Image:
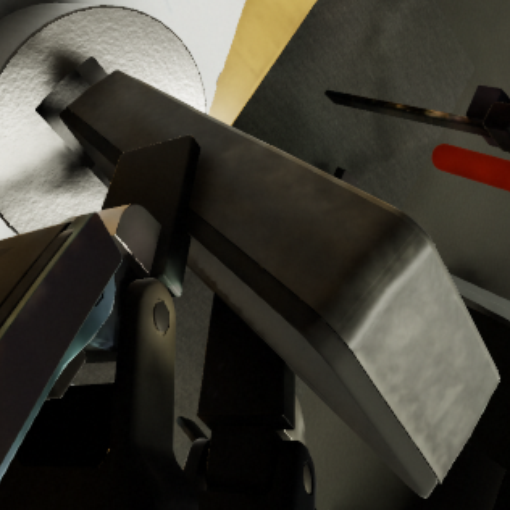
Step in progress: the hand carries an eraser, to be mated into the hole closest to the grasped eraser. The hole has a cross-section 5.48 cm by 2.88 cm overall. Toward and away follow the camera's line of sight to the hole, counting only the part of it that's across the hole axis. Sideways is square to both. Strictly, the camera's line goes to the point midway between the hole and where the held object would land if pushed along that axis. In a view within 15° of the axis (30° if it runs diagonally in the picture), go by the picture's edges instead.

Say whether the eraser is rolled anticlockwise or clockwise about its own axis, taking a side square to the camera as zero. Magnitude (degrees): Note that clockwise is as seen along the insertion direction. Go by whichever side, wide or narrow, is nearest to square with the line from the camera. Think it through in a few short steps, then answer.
Across its leading end, its midline runs from (92, 160) to (144, 114)
Square to the camera, that would run from (97, 165) to (139, 109)
So it's rolled about 14° clockwise
So: clockwise, 14 degrees
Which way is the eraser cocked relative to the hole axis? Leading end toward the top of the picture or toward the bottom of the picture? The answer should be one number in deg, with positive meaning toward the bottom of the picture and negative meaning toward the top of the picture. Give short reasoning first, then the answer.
Leading end at (118, 136)
50 mm back along its center line: (186, 188)
If it were straight, that would be at (195, 175)
The difference has a component of 16.0 px toward the bottom of the picture
At about 3.45 px/mm, that's 16.0 / 3.45 = 4.6 mm
Its rear end leans asin(4.6 / 50) = 5° that way, so its leading end points toward the top of the picture
So: -5
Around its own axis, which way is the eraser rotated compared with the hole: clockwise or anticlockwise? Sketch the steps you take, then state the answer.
Across its leading end, its midline runs from (92, 160) to (144, 114)
Matched to the hole, that would run from (93, 162) to (143, 112)
So it's rolled about 4° clockwise
So: clockwise
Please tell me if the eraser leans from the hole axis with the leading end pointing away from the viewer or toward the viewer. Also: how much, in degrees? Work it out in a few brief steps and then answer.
If it were straight, the eraser would be seen about 31° from end-on
It's seen about 30° from end-on
Its rear end leans 31 - 30 = 1° toward the viewer, so its leading end points away from the viewer
So: away, 1 degree
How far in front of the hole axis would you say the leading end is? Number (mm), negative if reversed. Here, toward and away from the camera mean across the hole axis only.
-4.8
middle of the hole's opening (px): (106, 130)
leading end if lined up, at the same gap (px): (109, 131)
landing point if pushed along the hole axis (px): (116, 135)
